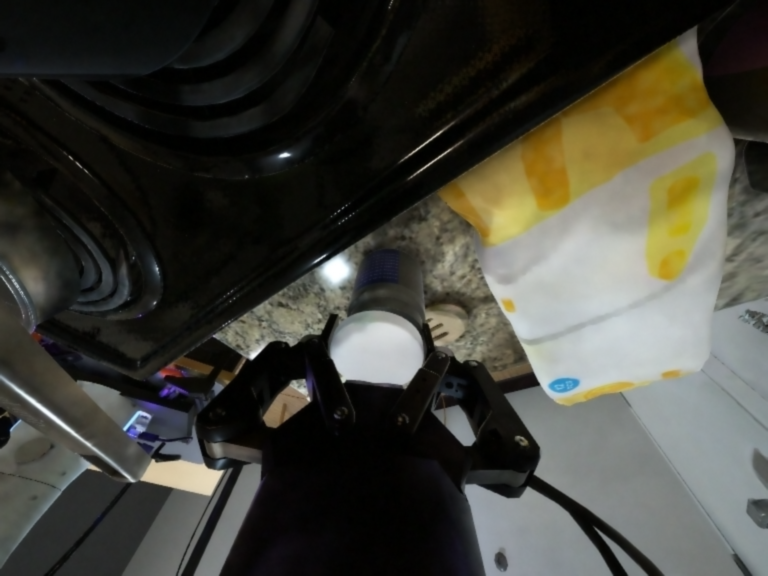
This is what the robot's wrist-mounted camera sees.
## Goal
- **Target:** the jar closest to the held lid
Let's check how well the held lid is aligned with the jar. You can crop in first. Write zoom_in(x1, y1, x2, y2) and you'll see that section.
zoom_in(300, 280, 440, 420)
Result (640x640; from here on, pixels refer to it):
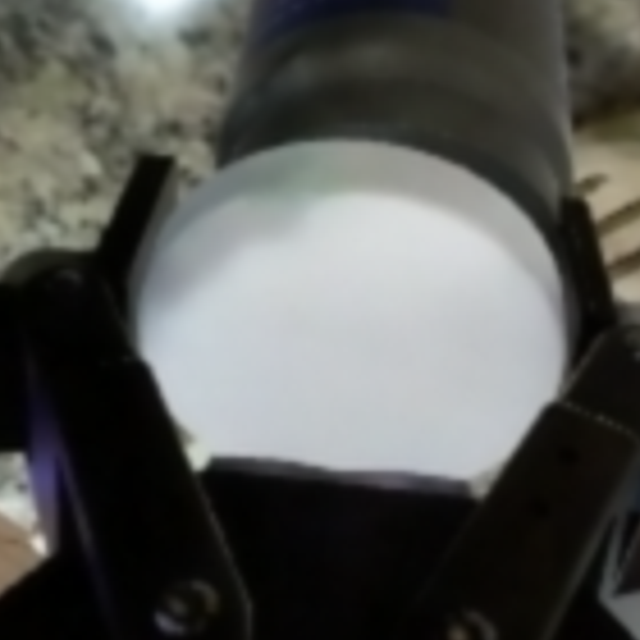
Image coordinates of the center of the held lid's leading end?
(354, 306)
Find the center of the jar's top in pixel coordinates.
(386, 254)
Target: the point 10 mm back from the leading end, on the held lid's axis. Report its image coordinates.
(348, 354)
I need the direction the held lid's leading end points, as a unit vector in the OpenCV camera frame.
[0.06, -0.51, 0.86]
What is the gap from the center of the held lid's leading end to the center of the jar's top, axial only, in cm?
1.1 cm
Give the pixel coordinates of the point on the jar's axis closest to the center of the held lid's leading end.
(380, 309)
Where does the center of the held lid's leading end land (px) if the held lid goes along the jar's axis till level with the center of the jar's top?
(361, 251)
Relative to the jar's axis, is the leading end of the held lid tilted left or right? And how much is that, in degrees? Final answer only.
0°
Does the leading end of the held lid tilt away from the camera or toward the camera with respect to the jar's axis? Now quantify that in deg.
Away, 7°
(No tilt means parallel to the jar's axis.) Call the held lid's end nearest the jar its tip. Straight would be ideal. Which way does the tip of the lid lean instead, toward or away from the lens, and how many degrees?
Away from the lens, 7°
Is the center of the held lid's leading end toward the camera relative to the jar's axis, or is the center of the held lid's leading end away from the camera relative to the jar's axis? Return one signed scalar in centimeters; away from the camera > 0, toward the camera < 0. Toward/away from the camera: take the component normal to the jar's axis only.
0.0
